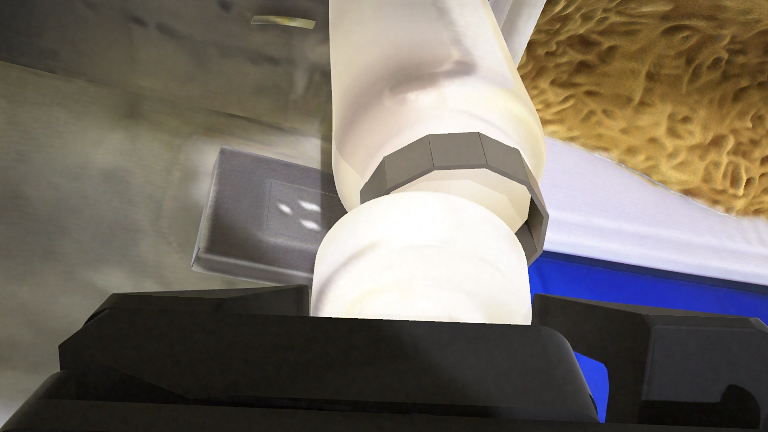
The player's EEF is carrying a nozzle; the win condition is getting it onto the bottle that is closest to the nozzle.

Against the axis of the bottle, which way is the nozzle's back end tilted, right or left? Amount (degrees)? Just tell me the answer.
left, 6 deg
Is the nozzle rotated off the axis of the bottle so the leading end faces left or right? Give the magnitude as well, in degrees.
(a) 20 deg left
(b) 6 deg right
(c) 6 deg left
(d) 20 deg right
b
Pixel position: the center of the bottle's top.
x=454, y=239
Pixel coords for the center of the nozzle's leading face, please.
x=420, y=275
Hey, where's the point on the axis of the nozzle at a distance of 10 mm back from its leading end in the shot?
x=420, y=305
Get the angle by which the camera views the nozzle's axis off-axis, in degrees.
46 deg
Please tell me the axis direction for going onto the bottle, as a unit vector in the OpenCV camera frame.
[-0.06, -0.66, 0.75]
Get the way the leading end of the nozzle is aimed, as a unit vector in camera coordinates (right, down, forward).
[0.04, -0.67, 0.75]
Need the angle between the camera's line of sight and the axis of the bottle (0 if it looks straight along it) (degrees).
44 deg
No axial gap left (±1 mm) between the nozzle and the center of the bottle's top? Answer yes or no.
no
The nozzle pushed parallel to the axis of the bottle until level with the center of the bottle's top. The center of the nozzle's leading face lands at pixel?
x=416, y=243
